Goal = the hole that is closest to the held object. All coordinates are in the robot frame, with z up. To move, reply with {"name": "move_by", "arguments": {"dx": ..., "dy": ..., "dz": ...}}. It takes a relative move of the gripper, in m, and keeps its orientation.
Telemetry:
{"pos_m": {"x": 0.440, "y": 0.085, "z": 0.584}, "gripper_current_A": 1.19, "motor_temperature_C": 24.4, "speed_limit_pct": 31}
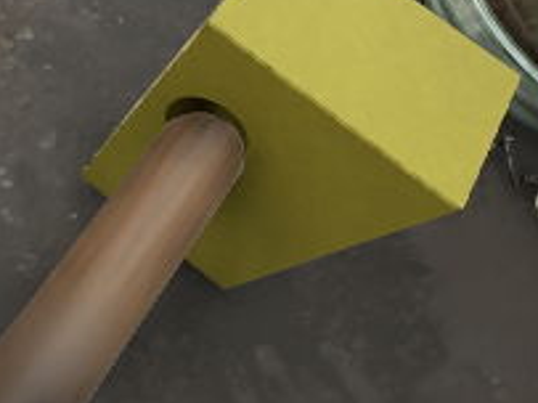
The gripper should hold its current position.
{"name": "move_by", "arguments": {"dx": 0.000, "dy": 0.000, "dz": 0.000}}
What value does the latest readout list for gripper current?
1.19 A
